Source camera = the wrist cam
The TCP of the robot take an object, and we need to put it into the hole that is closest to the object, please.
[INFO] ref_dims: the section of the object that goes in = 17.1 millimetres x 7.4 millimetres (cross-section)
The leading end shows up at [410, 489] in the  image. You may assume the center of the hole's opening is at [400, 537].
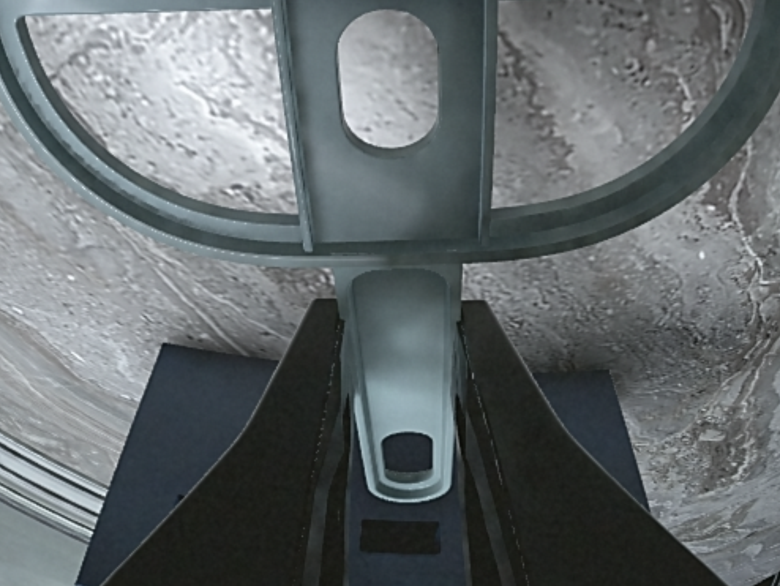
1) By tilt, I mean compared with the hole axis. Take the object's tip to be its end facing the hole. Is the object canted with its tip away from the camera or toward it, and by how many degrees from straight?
Tip away from the camera, 3°
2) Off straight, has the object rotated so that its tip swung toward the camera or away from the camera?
Away from the camera
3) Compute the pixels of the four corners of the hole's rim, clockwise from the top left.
[361, 519], [440, 521], [441, 554], [359, 551]
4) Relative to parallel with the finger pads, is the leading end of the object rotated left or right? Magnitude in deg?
right, 1°
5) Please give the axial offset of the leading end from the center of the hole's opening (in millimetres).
25.6 mm
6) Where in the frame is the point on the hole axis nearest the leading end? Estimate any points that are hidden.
[410, 495]
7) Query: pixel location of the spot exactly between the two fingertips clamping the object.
[402, 335]
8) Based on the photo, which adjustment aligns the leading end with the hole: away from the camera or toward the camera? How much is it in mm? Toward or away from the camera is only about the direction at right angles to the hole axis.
toward, 1.8 mm
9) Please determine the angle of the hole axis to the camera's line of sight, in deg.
23°
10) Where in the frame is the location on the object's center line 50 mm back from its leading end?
[399, 363]
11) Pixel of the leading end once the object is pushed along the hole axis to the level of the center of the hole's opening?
[400, 531]
